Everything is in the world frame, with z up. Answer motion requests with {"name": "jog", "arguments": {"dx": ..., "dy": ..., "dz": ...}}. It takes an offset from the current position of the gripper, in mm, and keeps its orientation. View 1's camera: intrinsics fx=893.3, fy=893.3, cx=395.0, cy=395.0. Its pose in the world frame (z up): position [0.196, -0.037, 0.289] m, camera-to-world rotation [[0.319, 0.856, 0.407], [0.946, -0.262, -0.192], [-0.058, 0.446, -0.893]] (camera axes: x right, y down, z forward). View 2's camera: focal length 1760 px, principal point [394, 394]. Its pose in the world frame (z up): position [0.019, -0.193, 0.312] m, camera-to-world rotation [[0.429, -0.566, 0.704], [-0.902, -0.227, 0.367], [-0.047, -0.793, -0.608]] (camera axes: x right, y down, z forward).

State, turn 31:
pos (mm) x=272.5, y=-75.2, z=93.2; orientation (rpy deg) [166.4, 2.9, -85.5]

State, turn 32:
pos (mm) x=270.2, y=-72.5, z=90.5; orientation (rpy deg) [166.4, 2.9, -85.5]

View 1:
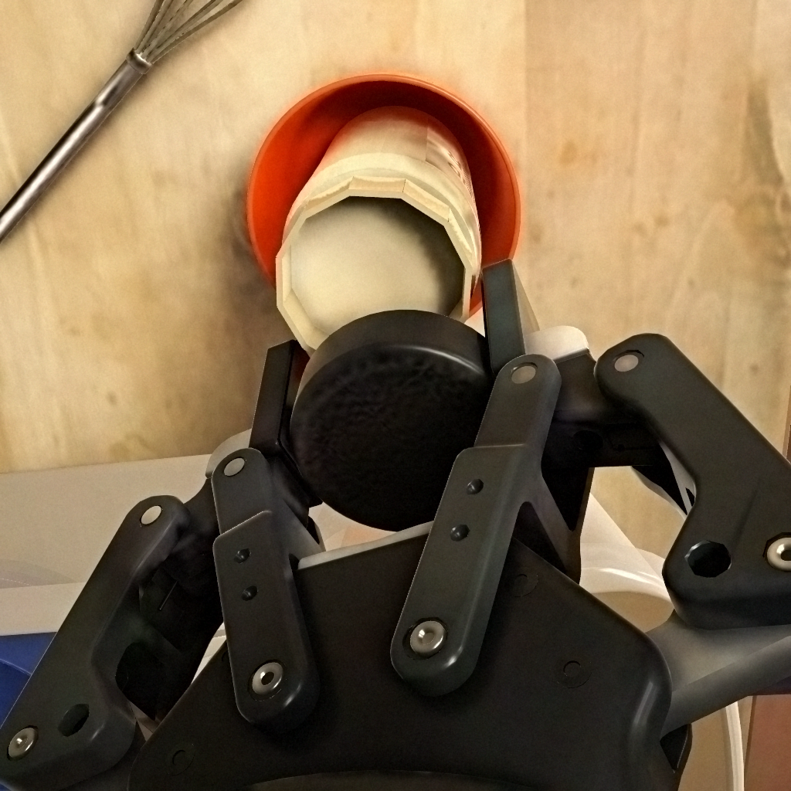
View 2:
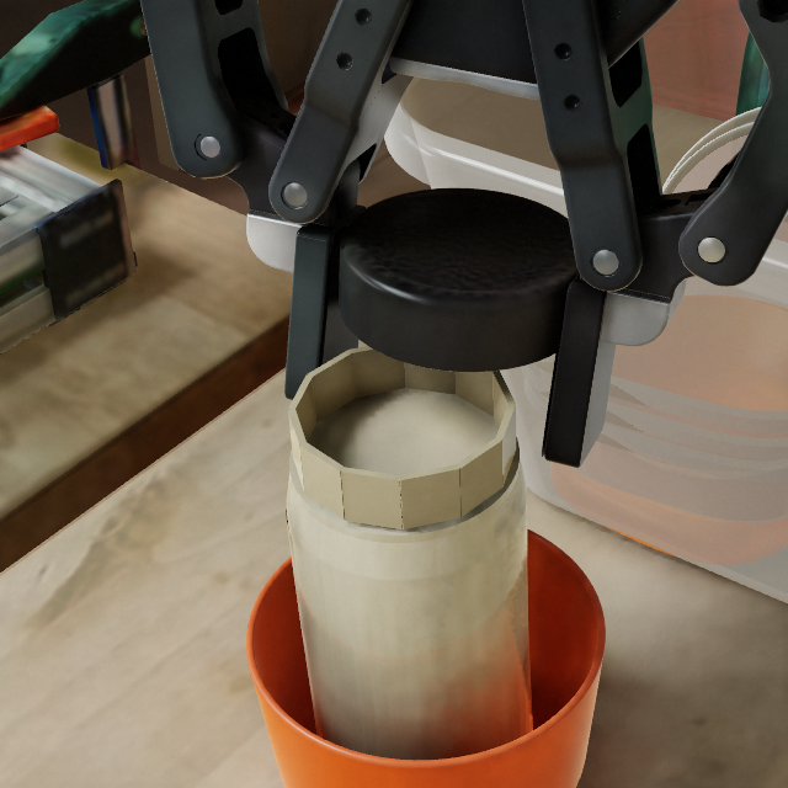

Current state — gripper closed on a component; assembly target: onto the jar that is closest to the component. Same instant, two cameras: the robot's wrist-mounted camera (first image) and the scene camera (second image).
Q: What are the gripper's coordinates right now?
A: x=270.2, y=-72.5, z=90.5
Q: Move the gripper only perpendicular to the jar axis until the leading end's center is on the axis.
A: {"name": "jog", "arguments": {"dx": -26.7, "dy": 0.7, "dz": 0.0}}
